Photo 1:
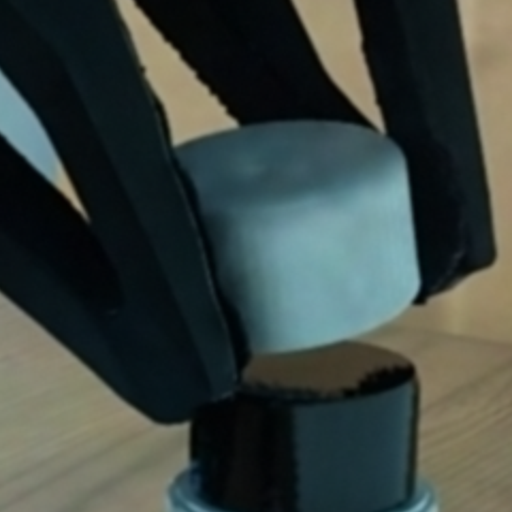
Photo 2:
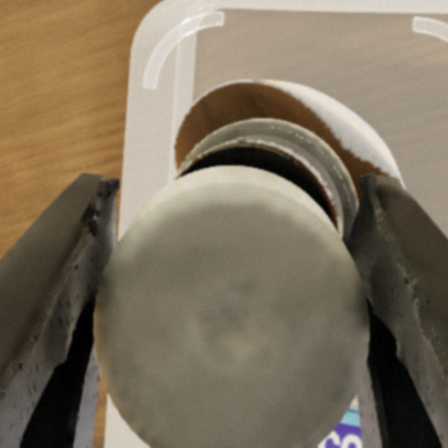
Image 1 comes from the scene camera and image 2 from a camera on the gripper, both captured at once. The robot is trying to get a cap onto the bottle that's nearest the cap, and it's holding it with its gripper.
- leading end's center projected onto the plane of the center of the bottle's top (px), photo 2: (241,275)
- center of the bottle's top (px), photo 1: (305,366)

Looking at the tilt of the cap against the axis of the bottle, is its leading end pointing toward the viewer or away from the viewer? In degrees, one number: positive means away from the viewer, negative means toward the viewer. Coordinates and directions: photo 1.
7

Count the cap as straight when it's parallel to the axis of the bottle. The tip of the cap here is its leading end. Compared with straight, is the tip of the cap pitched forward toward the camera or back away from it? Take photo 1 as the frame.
The tip is pitched back away from the camera.
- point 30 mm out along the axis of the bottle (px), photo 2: (190,301)

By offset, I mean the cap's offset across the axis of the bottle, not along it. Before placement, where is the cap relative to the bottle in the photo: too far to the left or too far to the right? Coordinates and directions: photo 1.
It's too far to the left.

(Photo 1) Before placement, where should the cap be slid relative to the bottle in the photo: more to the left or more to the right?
It should be slid more to the right.
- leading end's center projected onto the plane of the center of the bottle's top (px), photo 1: (279,354)
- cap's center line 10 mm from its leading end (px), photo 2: (231,313)
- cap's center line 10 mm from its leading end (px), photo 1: (269,211)

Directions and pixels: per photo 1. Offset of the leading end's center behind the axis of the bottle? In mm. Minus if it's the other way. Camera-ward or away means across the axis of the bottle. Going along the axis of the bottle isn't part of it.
4.2

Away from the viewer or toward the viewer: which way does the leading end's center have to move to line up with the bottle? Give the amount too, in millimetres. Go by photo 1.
toward, 4.2 mm
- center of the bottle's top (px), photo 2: (245,236)
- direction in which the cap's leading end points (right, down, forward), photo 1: [0.13, 0.88, 0.45]
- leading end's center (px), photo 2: (231,288)
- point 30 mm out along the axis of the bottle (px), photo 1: (313,88)
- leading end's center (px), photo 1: (280,298)

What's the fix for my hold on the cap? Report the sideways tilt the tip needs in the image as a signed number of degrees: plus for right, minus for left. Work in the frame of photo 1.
-8°

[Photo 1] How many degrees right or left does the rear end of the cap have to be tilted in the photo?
8° right.
